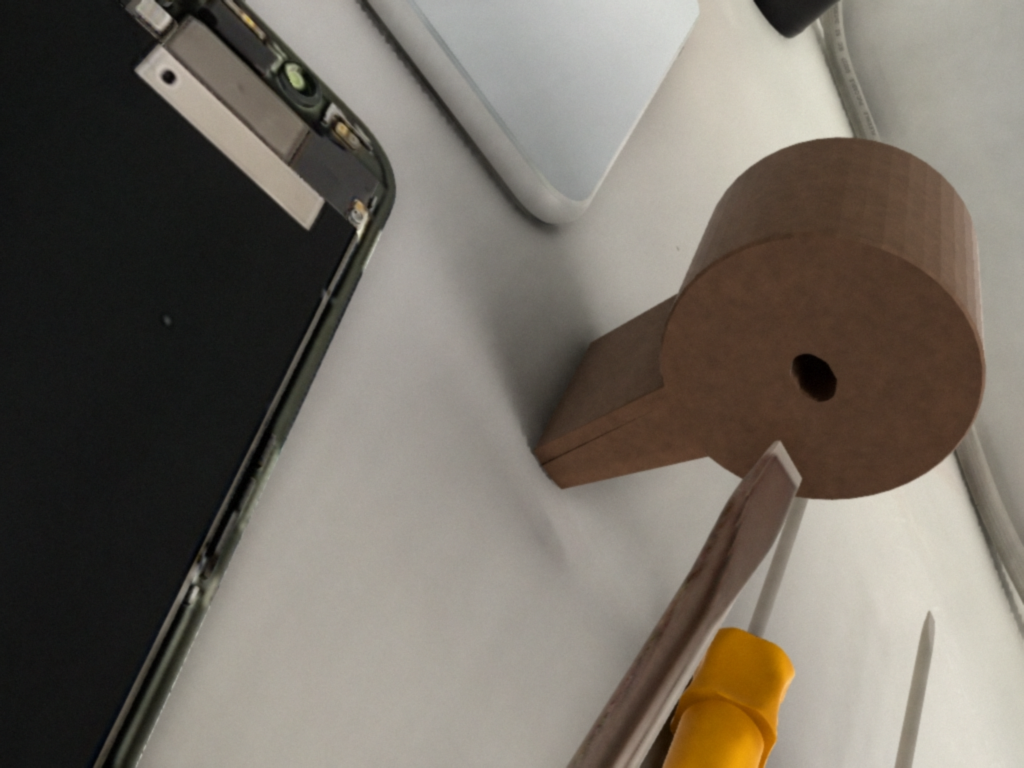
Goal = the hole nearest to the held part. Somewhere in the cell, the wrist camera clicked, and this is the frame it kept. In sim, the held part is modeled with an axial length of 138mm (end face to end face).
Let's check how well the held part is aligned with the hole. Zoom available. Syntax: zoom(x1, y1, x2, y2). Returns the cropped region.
zoom(520, 200, 960, 640)
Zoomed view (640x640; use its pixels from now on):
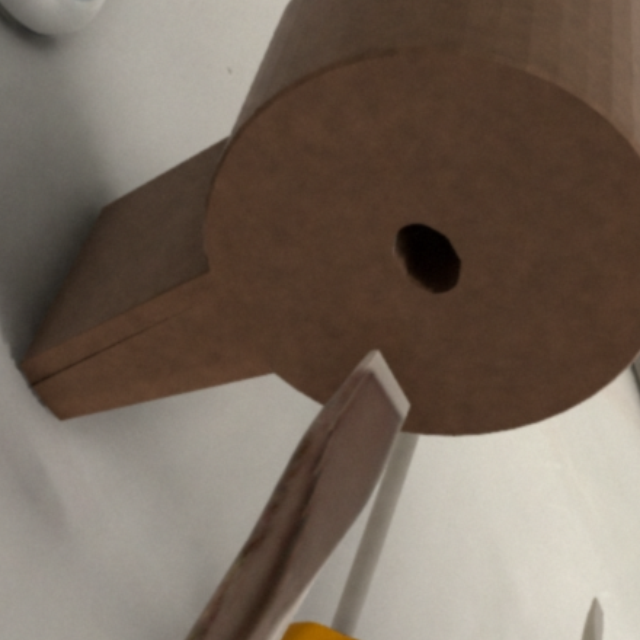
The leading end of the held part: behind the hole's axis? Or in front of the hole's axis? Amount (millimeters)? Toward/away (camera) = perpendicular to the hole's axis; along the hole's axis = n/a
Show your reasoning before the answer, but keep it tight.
Leading end at (390, 378), hole at (426, 258)
Gap along the axis ≈ 27.4 mm
Pushed straight in, it lands at (424, 205)
Its miss has a component of 52.0 px toward the viewer
Scale that way ≈ 9.03 px/mm
Offset = 52.0 / 9.03 = 5.8 mm
Answer: 5.8 mm in front
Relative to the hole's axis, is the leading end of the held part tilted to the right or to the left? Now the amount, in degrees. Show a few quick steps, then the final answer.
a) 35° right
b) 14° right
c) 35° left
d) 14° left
Leading end at (390, 378)
20 mm back along its center line: (284, 553)
If it were straight, that would be at (356, 549)
The difference has a component of 71.1 px to the left
At about 14.69 px/mm, that's 71.1 / 14.69 = 4.8 mm
Its back end leans asin(4.8 / 20) = 14° that way, so its leading end points to the right
Answer: b
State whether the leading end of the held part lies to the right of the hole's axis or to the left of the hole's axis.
left
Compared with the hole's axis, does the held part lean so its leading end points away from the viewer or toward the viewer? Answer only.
toward
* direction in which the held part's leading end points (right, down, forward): [0.54, -0.58, 0.61]
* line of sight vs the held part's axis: 47°
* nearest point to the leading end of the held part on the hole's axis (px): (393, 436)
